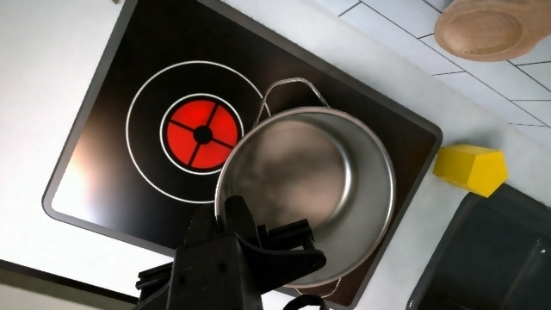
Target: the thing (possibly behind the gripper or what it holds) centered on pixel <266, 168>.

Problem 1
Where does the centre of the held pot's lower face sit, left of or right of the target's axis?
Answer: right

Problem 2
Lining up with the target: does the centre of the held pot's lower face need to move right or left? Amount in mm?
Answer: 19.6 mm left

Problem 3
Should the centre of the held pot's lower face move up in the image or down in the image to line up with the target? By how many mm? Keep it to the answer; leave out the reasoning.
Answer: 10.9 mm up

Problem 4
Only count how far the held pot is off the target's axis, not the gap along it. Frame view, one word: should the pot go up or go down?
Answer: up
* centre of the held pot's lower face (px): [291, 181]
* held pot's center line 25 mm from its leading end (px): [299, 190]
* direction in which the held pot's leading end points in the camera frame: [-0.19, -0.17, 0.97]

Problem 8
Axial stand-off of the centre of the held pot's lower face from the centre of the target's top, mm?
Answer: Unclear from this far: roughly 0 to 11 mm. A closer look would help.
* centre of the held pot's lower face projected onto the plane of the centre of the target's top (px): [290, 180]
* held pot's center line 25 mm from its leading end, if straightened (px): [299, 190]
